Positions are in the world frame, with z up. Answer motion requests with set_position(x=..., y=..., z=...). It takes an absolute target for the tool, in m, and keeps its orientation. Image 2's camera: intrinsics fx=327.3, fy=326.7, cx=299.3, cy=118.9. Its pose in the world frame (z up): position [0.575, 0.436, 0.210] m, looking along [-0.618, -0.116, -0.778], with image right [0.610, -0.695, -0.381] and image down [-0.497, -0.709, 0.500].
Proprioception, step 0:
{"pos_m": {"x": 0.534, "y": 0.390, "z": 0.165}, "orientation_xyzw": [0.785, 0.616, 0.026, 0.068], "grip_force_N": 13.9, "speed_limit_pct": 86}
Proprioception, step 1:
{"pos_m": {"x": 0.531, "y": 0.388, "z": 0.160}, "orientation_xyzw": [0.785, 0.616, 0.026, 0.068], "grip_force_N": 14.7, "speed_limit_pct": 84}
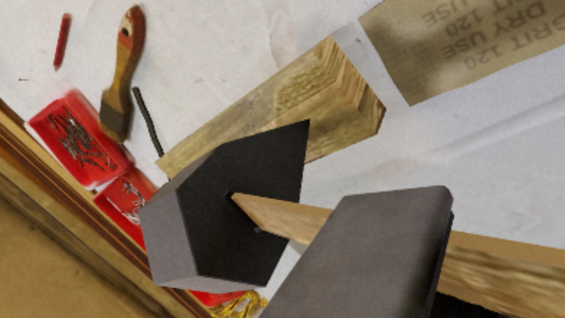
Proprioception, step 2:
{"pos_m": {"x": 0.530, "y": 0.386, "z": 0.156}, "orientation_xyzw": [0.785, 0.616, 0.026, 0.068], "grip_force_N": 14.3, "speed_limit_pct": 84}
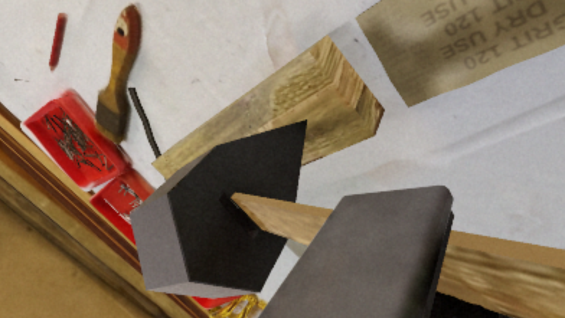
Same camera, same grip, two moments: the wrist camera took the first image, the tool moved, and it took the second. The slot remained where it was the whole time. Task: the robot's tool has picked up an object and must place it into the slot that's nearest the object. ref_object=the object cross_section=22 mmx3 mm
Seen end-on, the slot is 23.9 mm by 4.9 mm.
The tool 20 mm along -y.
set_position(x=0.530, y=0.366, z=0.156)
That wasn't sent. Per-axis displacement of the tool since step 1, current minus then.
{"x": -0.001, "y": -0.002, "z": -0.004}
